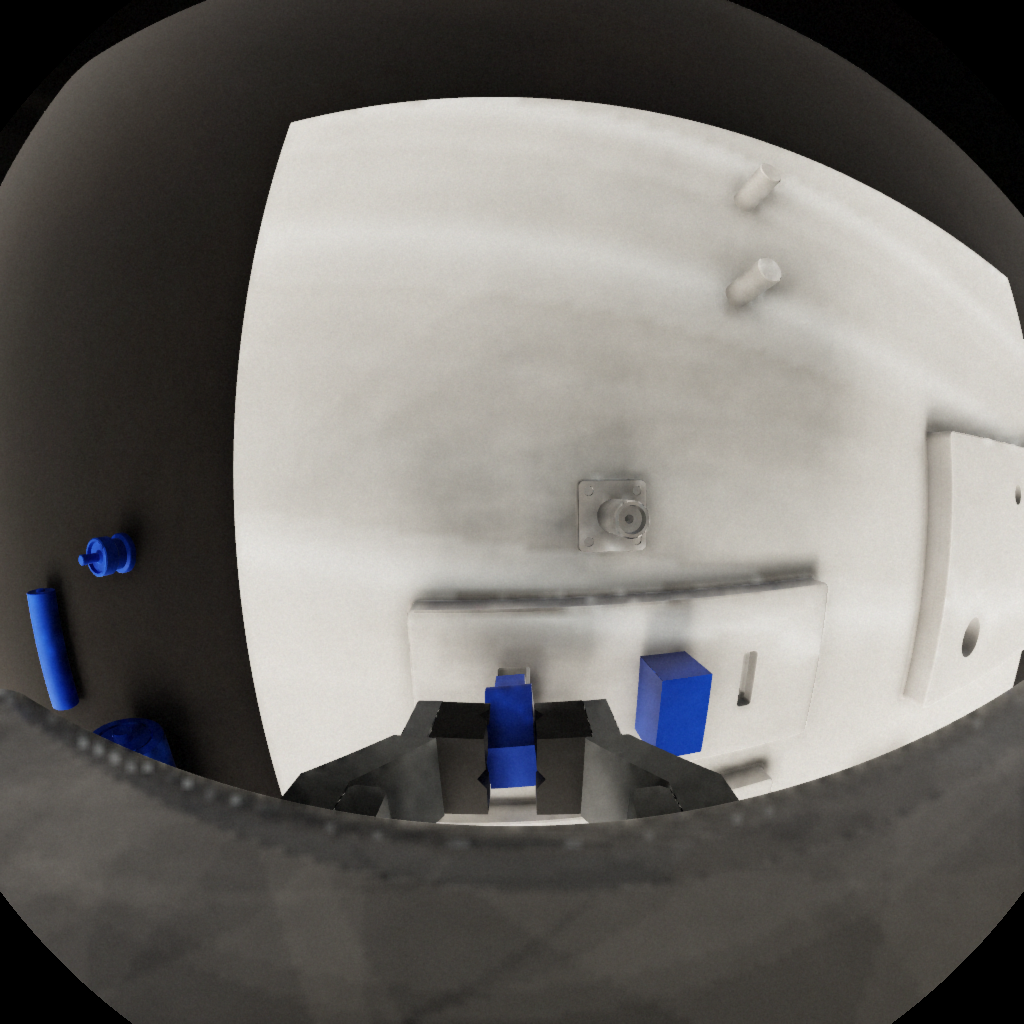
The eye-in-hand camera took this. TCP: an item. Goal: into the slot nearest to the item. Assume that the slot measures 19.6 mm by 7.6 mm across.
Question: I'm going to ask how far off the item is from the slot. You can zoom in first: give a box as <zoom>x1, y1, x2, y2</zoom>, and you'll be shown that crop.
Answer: <zoom>450, 630, 600, 780</zoom>
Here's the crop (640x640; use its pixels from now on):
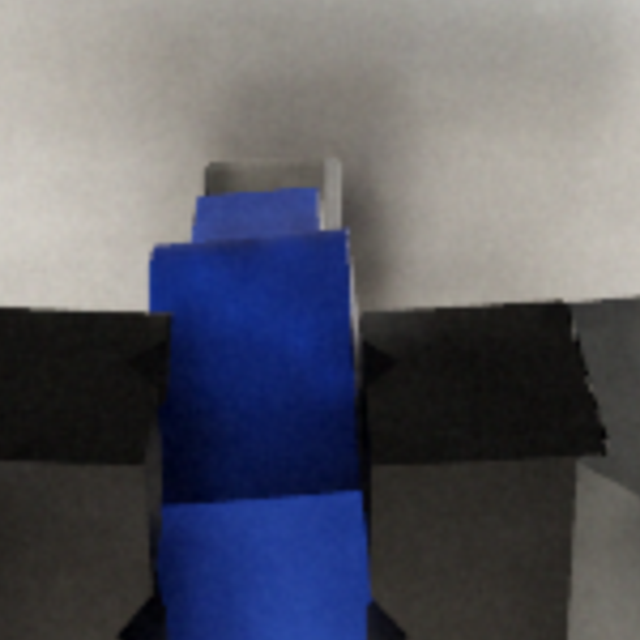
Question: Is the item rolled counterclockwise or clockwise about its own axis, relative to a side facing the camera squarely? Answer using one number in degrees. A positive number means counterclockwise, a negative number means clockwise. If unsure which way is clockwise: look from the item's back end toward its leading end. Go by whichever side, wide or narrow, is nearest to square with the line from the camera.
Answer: +8
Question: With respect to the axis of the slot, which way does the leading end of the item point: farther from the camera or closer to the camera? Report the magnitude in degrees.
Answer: Farther, 1 degree
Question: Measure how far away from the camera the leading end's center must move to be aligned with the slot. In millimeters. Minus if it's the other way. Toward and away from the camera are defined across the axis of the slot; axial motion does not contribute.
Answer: -0.1
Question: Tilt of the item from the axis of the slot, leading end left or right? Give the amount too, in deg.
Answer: Right, 4 degrees
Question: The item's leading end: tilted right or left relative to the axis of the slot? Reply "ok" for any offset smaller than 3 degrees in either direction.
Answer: Right
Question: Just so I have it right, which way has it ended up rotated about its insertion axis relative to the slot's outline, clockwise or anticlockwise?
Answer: Anticlockwise
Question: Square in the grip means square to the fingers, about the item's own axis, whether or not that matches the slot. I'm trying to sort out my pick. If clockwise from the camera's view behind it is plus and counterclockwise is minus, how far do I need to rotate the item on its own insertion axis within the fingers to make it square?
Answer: 5°
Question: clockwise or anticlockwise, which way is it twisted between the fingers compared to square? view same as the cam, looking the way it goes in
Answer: anticlockwise
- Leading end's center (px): (275, 338)
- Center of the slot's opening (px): (275, 313)
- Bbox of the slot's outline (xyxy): [203, 157, 342, 456]
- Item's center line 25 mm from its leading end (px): (265, 586)
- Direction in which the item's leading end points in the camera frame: [0.02, -0.03, 1.00]
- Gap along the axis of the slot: 2.9 mm
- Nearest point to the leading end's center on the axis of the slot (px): (277, 336)
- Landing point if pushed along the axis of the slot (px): (273, 315)
